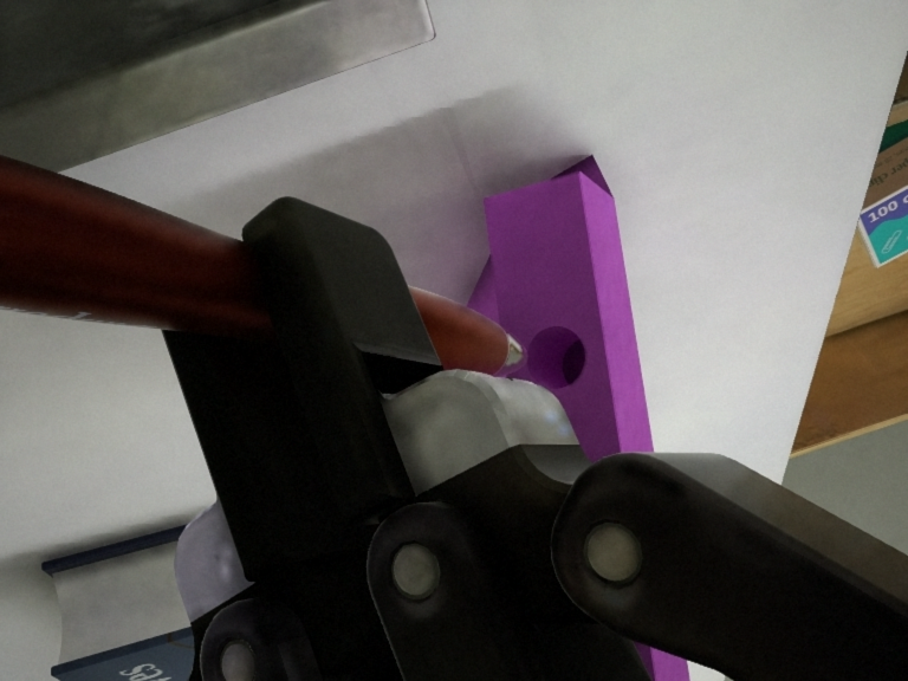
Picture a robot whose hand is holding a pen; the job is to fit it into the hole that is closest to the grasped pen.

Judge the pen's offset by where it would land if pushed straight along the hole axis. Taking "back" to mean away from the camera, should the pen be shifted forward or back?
back

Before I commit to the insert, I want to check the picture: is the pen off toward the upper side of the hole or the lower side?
It's off toward the lower side in the picture.
